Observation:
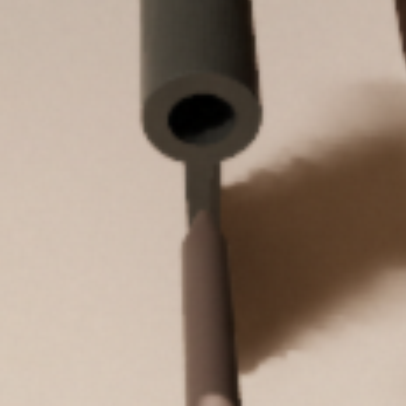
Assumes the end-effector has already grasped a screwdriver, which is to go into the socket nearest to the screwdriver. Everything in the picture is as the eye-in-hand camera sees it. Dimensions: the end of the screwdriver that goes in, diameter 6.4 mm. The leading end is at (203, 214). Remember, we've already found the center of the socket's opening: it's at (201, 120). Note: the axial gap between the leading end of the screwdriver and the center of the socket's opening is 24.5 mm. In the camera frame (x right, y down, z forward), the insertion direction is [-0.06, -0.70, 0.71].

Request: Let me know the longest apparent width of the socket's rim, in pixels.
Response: 68
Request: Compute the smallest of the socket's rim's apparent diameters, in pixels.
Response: 52
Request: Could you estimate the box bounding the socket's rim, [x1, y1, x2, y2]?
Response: [167, 93, 235, 145]
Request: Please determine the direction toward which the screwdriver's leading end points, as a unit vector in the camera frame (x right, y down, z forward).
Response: [-0.06, -0.59, 0.81]
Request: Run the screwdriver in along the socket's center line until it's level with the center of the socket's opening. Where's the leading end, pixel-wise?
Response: (197, 99)
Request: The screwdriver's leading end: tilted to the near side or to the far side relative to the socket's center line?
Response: Far side
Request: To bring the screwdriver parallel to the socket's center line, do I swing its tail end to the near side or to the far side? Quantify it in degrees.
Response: 8 deg to the far side
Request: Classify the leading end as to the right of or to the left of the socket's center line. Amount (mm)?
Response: 0.5 mm left
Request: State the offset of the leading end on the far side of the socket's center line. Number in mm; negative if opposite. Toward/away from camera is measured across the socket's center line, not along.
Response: -4.1
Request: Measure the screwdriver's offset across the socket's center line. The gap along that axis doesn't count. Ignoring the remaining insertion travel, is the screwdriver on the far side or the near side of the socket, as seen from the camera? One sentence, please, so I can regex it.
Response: It is on the near side.
